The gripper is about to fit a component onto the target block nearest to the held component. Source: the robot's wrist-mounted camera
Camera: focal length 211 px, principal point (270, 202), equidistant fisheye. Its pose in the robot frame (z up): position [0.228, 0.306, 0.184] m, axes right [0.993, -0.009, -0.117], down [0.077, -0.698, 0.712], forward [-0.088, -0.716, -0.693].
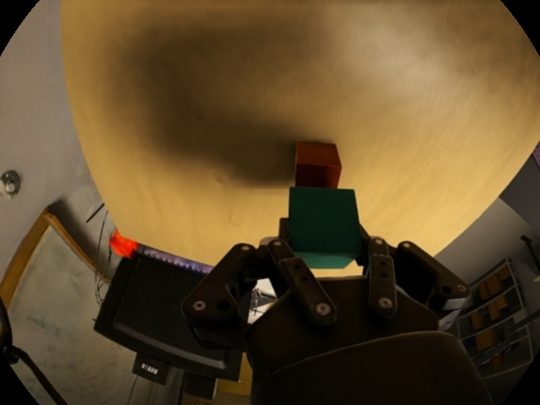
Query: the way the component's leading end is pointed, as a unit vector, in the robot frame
[-0.04, 0.24, -0.97]
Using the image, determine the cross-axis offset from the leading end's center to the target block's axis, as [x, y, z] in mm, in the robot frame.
[-1.4, 7.1, 0.0]
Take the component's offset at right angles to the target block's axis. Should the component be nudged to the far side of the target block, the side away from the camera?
No
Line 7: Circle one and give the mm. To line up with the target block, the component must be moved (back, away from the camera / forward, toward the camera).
Forward, toward the camera, 7.2 mm
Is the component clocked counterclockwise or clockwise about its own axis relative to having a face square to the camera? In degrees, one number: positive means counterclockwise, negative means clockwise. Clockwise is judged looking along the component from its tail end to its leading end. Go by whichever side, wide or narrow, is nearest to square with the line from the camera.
-9.5
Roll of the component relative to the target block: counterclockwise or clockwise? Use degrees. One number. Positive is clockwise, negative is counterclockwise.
-0.2
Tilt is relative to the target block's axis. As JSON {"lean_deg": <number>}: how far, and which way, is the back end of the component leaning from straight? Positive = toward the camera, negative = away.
{"lean_deg": -14.3}
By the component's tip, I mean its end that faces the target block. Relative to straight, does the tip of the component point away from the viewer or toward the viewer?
toward
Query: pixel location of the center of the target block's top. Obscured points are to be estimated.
(317, 182)
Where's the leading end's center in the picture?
(318, 203)
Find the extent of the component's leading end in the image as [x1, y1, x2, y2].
[288, 185, 355, 217]
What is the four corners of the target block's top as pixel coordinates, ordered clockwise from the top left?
(295, 162), (343, 166), (334, 199), (293, 197)
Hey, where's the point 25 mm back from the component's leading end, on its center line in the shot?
(319, 231)
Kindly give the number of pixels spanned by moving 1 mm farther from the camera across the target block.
0.9
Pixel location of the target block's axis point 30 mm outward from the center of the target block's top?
(318, 207)
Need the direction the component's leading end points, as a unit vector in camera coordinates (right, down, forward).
[0.08, -0.86, 0.50]
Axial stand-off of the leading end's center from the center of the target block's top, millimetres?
18.8 mm
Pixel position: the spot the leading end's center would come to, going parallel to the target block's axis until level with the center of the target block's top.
(317, 188)
